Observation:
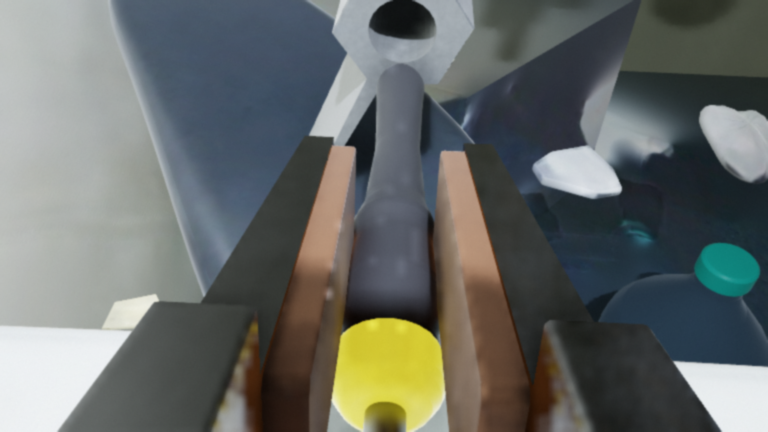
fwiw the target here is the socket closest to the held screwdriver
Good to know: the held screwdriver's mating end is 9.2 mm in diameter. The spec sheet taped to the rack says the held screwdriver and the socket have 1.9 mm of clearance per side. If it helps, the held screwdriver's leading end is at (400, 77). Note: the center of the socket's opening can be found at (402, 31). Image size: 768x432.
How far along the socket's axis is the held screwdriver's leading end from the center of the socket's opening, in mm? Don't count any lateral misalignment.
2 mm
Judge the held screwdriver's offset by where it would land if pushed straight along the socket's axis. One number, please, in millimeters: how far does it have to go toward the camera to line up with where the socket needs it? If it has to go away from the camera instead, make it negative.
+9 mm
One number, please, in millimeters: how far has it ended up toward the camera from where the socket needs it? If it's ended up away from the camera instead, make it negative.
-9 mm
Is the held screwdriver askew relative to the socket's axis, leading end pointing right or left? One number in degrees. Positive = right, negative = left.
-1.0
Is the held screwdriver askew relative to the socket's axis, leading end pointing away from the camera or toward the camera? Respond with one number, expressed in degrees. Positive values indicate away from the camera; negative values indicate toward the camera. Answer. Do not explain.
4.5
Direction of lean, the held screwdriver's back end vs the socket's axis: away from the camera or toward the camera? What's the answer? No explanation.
toward
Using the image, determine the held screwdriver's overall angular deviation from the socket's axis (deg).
4.6°
